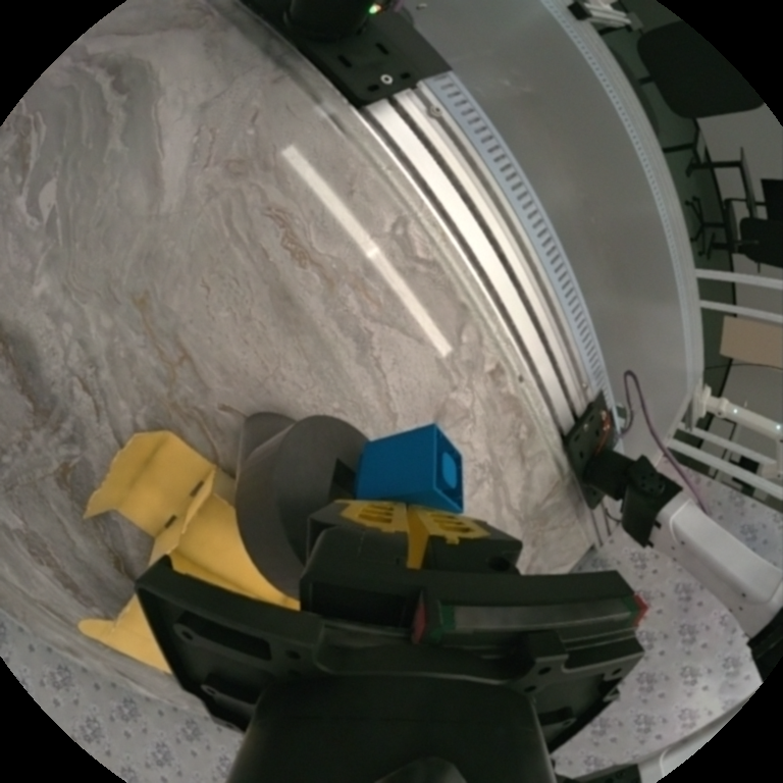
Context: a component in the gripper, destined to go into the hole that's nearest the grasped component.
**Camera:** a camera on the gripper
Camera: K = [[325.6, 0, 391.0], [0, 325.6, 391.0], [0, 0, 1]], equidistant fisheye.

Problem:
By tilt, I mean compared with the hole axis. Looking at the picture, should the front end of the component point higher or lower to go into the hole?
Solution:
lower

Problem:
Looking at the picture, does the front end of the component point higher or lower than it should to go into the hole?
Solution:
higher

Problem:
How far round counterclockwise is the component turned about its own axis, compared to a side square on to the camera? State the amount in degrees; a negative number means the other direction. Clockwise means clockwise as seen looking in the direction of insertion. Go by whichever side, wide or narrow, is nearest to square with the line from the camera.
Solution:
-30

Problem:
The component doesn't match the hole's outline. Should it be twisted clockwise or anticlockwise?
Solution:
clockwise

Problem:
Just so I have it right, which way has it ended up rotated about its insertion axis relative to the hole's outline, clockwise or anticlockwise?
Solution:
Anticlockwise

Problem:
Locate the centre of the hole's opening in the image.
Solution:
(355, 502)

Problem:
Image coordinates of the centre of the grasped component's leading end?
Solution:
(371, 485)

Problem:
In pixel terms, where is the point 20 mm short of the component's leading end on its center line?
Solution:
(405, 479)

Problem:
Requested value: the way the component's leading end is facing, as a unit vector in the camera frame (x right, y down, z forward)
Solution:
[-0.84, 0.30, 0.45]

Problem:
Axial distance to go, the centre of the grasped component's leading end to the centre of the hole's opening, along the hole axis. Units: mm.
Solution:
13.5 mm

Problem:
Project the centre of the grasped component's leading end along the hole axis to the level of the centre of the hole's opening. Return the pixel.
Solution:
(352, 493)

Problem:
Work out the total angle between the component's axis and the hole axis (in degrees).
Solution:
10
